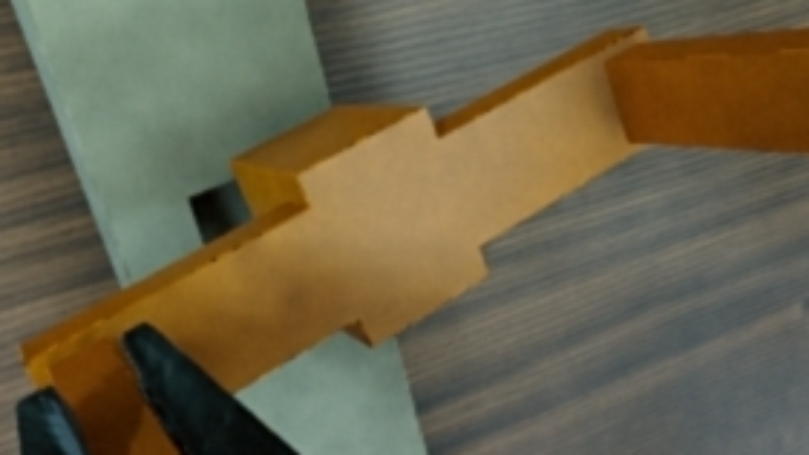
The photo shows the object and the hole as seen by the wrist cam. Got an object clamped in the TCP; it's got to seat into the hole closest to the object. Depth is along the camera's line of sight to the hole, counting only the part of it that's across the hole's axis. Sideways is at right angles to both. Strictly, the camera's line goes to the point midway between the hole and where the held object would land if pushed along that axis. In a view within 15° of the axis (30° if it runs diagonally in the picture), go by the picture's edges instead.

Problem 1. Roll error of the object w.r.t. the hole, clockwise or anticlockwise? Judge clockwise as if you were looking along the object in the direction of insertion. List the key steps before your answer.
Across its leading end, its midline runs from [283, 131] to [345, 273]
Matched to the hole, that would run from [291, 128] to [338, 277]
So it's rolled about 6° anticlockwise
So: anticlockwise
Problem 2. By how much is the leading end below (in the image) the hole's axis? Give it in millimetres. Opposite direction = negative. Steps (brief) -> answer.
Leading end at [315, 204], hole at [274, 250]
Gap along the axis ≈ 1.9 mm
Pushed straight in, it lands at [311, 202]
Its miss has a component of 59.9 px toward the top of the picture
Scale that way ≈ 5.68 px/mm
Offset = 59.9 / 5.68 = 10.5 mm
So: -10.5
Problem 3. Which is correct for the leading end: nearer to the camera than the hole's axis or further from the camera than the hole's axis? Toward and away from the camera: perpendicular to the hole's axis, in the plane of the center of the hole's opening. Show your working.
Leading end at [315, 204], hole at [274, 250]
Gap along the axis ≈ 1.9 mm
Pushed straight in, it lands at [311, 202]
Its miss has a component of 6.7 px further from the camera
Scale that way ≈ 5.18 px/mm
Offset = 6.7 / 5.18 = 1.3 mm
So: further
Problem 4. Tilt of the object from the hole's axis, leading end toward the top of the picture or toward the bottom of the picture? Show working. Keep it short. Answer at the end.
Leading end at [315, 204]
50 mm back along its center line: [476, 249]
If it were straight, that would be at [470, 281]
The difference has a component of 29.9 px toward the top of the picture
At about 8.26 px/mm, that's 29.9 / 8.26 = 3.6 mm
Its tail end leans asin(3.6 / 50) = 4° that way, so its leading end points toward the bottom of the picture
So: down
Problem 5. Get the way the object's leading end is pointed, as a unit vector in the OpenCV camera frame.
[-0.40, -0.13, 0.91]
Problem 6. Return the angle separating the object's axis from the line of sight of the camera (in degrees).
24
